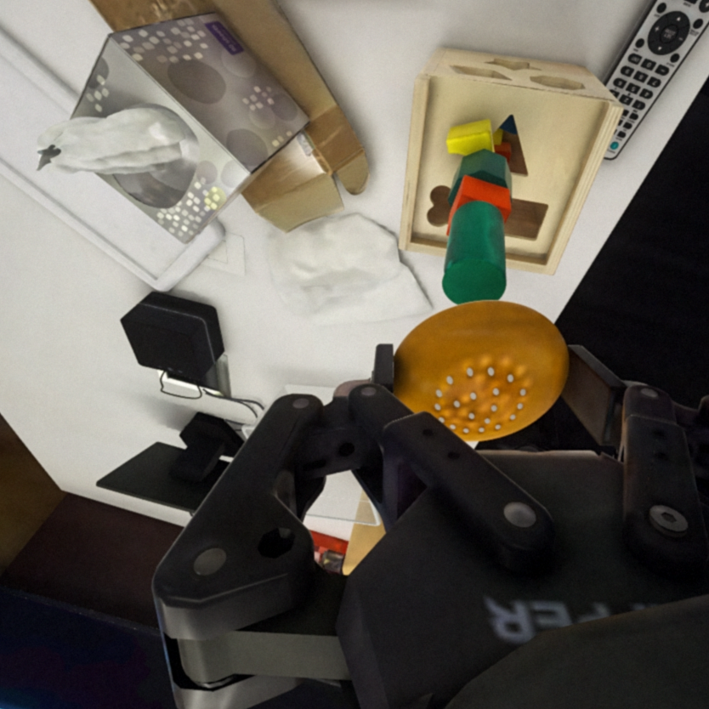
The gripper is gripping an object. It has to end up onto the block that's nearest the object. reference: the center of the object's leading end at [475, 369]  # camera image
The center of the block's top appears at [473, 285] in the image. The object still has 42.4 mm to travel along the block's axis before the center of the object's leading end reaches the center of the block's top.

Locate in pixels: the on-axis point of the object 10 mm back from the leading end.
[481, 387]

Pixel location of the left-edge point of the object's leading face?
[389, 377]

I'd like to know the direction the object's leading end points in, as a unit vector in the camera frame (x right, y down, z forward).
[-0.07, -0.58, 0.81]

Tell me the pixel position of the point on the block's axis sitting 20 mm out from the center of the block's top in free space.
[471, 313]

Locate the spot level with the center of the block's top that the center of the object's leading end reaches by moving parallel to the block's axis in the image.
[478, 303]

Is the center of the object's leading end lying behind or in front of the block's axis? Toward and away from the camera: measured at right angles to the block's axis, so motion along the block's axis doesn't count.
Behind

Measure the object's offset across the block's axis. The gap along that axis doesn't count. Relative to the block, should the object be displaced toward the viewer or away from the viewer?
Toward the viewer

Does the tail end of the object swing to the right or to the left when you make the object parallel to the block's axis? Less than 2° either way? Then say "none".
Left

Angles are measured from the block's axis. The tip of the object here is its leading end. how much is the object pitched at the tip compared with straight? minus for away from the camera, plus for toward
-3°

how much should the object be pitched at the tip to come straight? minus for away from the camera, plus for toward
+3°
